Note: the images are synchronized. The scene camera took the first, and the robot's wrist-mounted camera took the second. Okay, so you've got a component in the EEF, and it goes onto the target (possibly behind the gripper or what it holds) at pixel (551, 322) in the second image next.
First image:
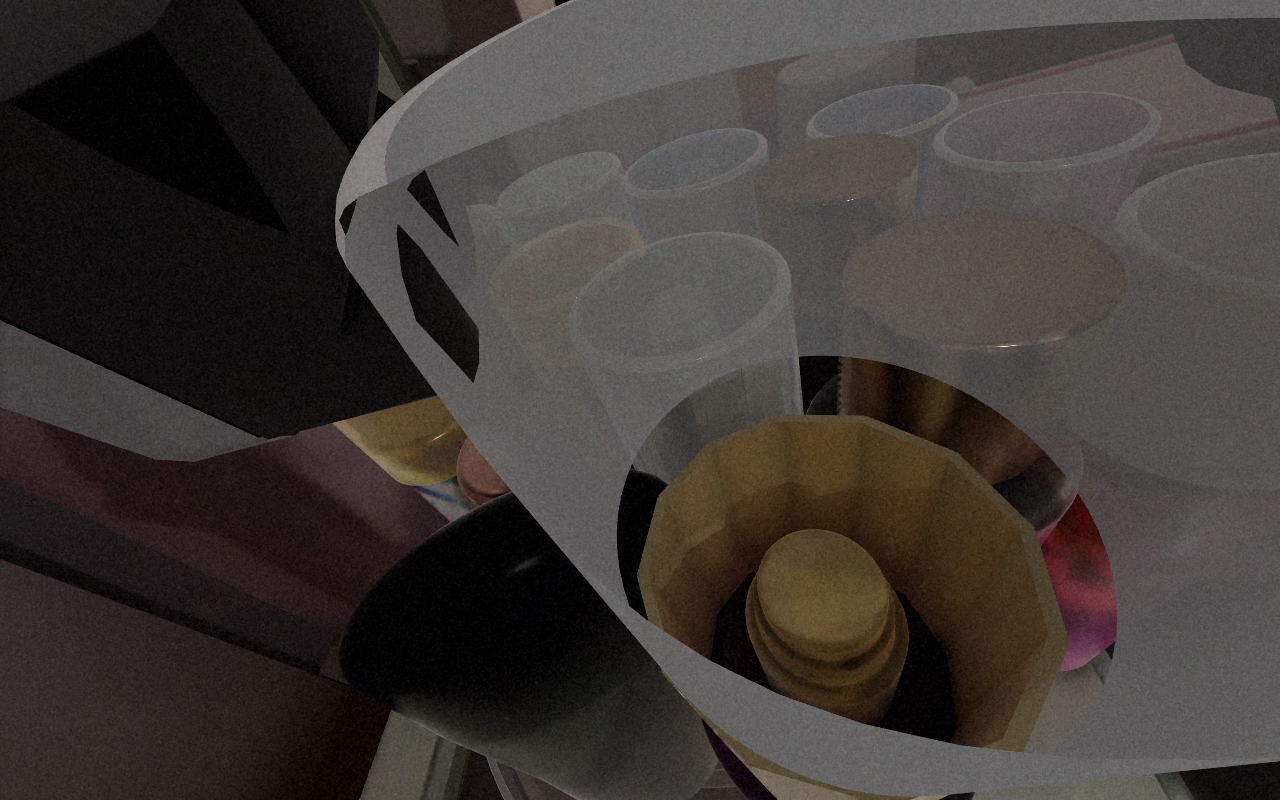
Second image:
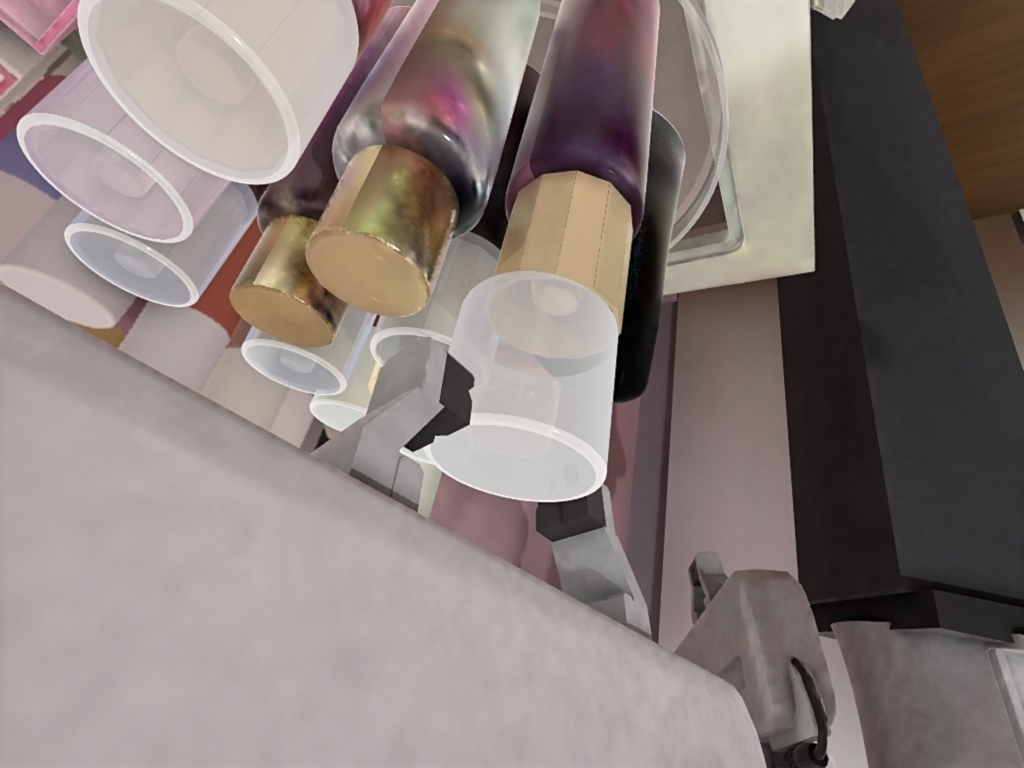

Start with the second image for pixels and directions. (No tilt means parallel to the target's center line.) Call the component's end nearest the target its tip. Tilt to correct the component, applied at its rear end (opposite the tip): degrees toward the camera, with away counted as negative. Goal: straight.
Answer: -5°
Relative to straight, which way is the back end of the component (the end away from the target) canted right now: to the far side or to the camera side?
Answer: Camera side
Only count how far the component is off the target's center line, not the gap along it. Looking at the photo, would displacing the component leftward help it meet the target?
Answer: No
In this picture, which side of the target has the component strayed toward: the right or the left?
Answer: It has strayed toward the left.
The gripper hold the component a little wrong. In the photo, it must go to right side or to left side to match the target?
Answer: Right side
